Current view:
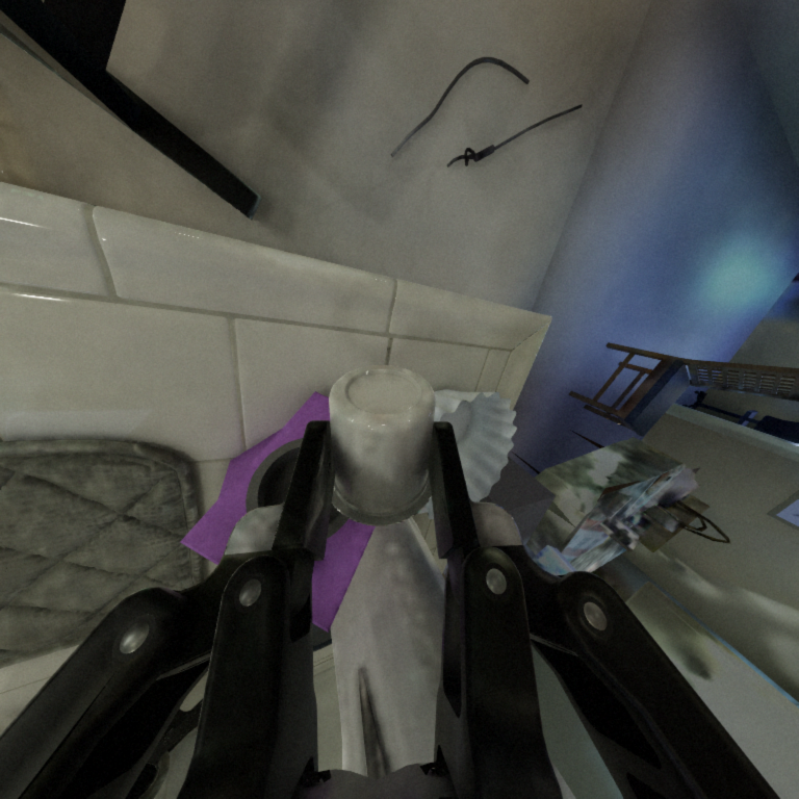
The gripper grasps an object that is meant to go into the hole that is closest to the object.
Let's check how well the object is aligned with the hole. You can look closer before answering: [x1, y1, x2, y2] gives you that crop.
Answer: [150, 310, 490, 650]
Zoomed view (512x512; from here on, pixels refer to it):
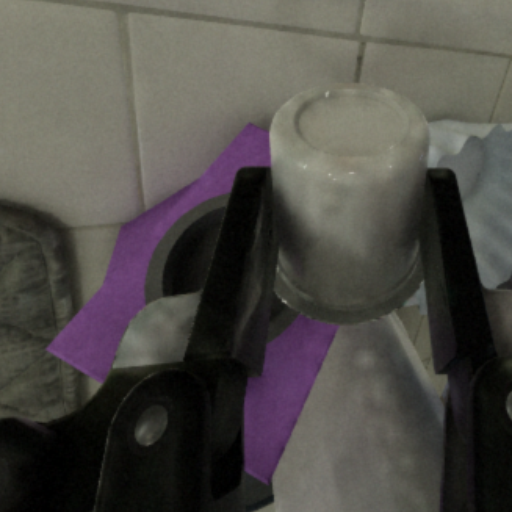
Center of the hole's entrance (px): (236, 263)
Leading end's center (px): (348, 240)
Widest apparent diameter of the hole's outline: 151 px
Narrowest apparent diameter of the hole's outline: 125 px
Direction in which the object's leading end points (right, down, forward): [-0.07, 0.78, 0.62]
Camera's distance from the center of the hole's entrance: 15.1 cm
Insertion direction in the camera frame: [-0.15, 0.59, 0.79]
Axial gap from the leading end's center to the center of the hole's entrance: 38.9 mm
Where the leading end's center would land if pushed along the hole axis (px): (339, 275)
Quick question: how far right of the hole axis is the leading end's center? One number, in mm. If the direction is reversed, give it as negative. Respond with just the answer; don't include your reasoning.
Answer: 36.7
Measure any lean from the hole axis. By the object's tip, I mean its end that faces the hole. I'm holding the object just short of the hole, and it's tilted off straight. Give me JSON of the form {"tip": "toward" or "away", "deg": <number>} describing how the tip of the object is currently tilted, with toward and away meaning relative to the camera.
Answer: {"tip": "toward", "deg": 16}
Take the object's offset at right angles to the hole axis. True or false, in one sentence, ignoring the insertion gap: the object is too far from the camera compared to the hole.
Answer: False, it is not too far from the camera.
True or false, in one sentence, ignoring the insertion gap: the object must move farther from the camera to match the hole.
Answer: True, it must move farther from the camera.
